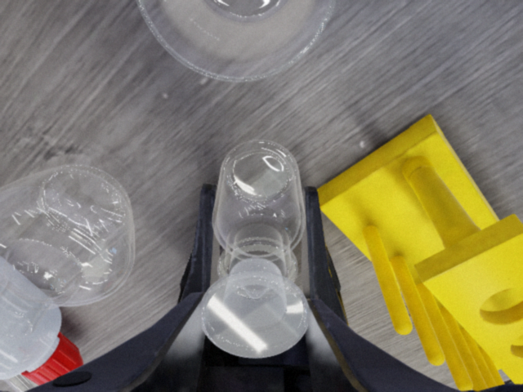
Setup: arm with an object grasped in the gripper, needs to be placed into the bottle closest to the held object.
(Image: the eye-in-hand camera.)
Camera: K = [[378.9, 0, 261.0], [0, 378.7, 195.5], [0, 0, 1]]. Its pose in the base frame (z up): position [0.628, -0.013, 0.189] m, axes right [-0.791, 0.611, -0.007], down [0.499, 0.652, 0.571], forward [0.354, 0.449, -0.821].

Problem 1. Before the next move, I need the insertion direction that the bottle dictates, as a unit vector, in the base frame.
[0.00, 0.00, -1.00]
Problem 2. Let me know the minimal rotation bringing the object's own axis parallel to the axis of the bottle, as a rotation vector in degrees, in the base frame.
[-7, 6, 0]
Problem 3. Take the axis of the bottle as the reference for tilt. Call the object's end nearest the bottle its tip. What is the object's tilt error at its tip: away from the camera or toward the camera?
The tip is off by 9° away from the camera.
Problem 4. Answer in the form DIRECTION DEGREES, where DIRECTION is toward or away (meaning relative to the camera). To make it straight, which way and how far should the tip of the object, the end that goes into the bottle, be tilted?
toward 9
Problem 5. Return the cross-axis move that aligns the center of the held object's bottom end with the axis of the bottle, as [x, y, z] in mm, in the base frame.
[-0.3, 0.8, 0.0]
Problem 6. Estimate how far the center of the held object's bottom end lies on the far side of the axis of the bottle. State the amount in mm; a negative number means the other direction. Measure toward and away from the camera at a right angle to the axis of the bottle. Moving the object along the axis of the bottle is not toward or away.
-0.4
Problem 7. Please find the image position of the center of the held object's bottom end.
(255, 279)
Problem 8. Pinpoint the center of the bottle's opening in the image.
(257, 272)
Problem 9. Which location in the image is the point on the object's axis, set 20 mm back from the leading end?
(254, 315)
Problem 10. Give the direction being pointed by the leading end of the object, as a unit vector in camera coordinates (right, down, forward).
[0.01, -0.43, 0.90]
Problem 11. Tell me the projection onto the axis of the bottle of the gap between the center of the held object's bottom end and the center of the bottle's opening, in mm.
4.0 mm
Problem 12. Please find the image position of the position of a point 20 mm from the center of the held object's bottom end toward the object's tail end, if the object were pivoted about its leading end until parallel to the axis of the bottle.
(254, 321)
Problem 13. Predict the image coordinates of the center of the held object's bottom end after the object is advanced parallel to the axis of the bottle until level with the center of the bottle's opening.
(255, 272)
